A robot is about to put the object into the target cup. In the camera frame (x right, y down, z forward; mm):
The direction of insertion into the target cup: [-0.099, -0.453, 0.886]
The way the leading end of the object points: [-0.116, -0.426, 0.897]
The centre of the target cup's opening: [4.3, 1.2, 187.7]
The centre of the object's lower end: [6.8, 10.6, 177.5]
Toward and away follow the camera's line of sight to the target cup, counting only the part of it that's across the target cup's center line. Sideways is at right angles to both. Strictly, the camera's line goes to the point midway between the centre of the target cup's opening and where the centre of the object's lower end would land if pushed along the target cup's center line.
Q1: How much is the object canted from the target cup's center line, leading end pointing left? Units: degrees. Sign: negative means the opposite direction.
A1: 1

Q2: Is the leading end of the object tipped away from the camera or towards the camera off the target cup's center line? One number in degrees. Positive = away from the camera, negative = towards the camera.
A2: 1

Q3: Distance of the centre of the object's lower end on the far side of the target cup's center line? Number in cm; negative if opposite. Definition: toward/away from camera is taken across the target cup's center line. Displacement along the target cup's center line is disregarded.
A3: 0.4

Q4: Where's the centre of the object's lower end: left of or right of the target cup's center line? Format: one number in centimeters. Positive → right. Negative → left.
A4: 0.0
